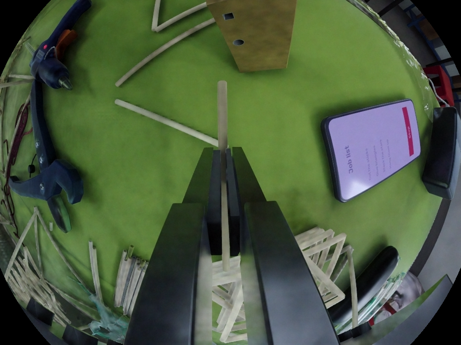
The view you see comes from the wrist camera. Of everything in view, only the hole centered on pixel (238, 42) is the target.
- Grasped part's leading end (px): (222, 81)
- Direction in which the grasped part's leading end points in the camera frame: [-0.01, -0.98, -0.19]
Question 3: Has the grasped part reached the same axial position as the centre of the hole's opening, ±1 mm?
No
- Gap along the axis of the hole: 26 mm
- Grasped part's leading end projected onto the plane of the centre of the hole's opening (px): (217, 38)
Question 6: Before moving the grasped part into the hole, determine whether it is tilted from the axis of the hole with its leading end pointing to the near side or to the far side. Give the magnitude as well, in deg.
Near side, 3 degrees
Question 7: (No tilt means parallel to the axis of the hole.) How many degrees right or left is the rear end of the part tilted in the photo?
5° left.
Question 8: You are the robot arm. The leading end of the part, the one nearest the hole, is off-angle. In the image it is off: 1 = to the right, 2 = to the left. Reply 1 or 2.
1
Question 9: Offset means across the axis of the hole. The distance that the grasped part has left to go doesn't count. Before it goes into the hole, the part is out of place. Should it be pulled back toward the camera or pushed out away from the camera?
Pushed out
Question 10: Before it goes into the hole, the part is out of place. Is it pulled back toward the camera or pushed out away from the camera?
Pulled back
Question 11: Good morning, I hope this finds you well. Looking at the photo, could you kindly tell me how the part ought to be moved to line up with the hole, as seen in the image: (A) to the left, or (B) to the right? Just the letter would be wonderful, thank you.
B
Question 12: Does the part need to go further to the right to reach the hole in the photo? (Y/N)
Y
